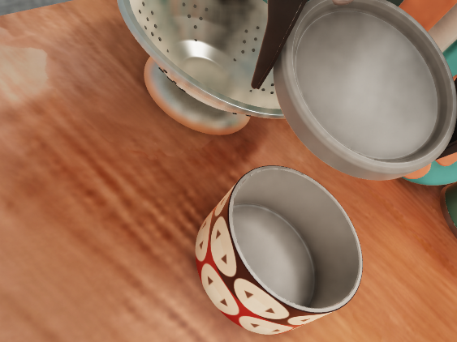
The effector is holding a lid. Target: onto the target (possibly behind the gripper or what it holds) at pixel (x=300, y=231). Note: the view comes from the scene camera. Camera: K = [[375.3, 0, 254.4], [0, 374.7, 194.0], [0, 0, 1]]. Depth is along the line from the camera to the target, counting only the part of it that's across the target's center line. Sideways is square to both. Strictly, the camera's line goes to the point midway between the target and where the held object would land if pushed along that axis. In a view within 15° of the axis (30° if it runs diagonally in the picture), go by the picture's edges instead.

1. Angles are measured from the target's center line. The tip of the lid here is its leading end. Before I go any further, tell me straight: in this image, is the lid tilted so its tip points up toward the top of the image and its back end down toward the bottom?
Yes
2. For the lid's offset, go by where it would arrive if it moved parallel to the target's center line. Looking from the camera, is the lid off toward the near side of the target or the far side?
Far side
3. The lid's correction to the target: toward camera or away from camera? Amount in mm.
Toward camera, 23.5 mm.
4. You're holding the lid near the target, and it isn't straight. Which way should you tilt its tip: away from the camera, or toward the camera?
toward
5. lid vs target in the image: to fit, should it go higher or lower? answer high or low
low
